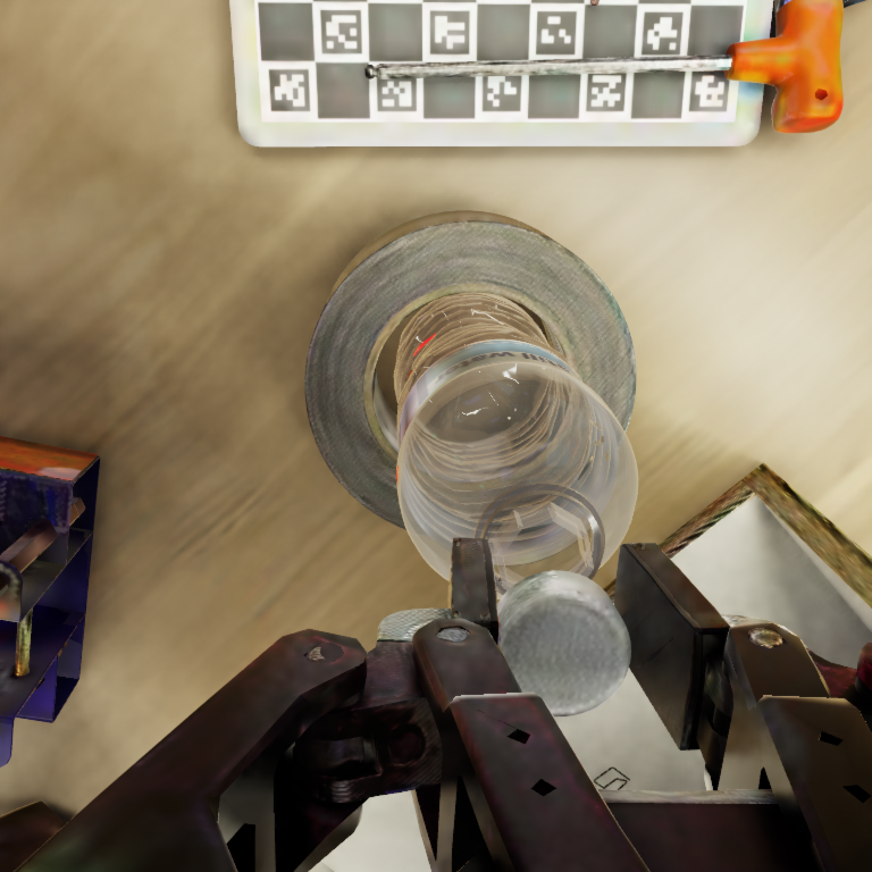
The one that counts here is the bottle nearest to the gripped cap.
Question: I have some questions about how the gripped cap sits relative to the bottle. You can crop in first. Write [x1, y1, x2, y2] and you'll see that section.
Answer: [410, 410, 720, 720]
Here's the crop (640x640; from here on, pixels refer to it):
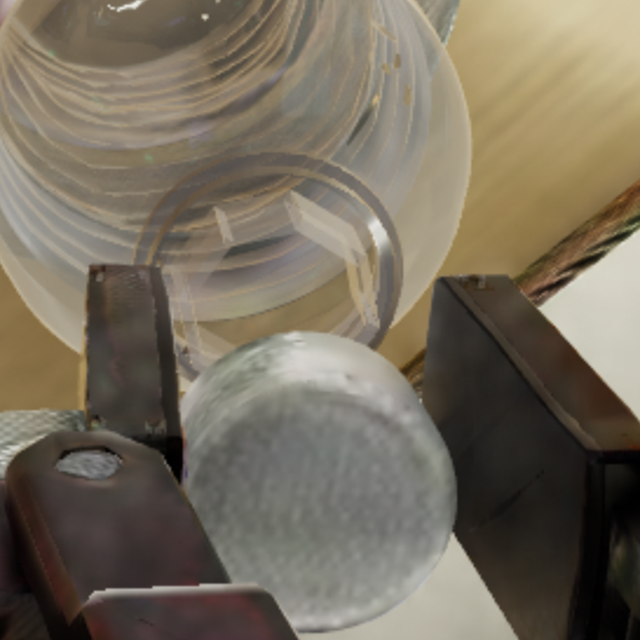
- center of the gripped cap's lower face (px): [297, 457]
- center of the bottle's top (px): [278, 313]
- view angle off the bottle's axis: 29°
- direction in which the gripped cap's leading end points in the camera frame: [-0.06, -0.29, 0.96]
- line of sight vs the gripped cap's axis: 32°
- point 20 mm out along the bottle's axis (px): [312, 412]
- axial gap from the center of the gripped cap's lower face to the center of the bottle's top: 17.5 mm
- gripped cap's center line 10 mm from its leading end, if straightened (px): [315, 517]
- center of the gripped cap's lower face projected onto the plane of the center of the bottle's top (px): [269, 366]

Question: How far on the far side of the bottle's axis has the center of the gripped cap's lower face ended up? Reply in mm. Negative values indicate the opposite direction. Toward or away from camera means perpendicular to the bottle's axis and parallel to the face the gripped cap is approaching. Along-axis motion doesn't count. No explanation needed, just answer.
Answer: 5.7

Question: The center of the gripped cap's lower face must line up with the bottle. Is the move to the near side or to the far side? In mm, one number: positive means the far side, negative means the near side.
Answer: -5.7

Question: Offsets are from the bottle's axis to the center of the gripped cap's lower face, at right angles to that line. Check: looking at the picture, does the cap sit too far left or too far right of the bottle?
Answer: Too far left

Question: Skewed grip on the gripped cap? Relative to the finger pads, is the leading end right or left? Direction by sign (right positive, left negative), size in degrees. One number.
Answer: -1

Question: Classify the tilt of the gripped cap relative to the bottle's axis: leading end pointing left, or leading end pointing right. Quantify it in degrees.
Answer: 2° left

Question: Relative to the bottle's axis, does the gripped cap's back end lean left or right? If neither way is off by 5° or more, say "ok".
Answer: ok
